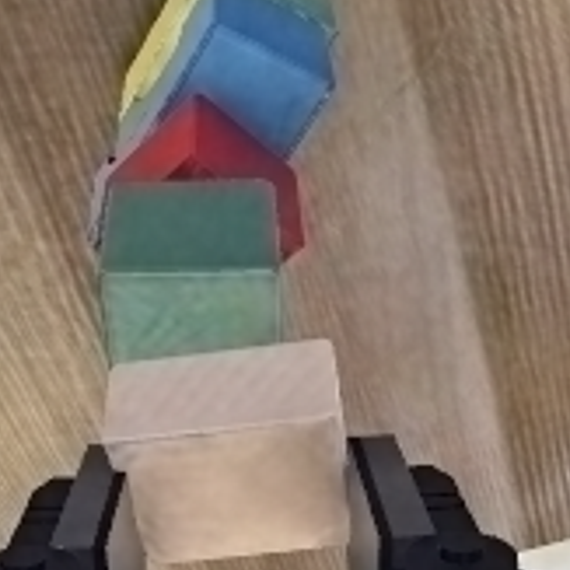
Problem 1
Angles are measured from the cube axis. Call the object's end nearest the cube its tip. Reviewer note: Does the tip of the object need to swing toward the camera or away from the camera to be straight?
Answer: The tip needs to swing 6° away from the camera.
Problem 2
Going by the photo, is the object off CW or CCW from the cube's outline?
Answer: It's off 8° CCW.
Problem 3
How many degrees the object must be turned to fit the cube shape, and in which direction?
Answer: 8° clockwise
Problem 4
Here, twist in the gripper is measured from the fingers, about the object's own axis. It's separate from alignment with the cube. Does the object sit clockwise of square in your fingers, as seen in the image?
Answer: No
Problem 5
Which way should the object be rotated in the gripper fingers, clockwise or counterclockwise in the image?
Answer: Clockwise
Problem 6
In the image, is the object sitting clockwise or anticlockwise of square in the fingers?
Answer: anticlockwise
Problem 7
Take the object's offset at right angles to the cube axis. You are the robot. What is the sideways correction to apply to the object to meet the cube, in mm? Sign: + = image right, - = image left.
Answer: -6.5 mm
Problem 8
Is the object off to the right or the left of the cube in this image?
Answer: The right
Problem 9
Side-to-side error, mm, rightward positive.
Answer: 6.5 mm
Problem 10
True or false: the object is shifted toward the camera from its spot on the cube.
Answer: True
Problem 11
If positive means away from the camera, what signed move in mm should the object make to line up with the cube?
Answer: +8.4 mm
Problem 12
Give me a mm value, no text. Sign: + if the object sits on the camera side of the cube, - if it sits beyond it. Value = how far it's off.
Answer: 8.4
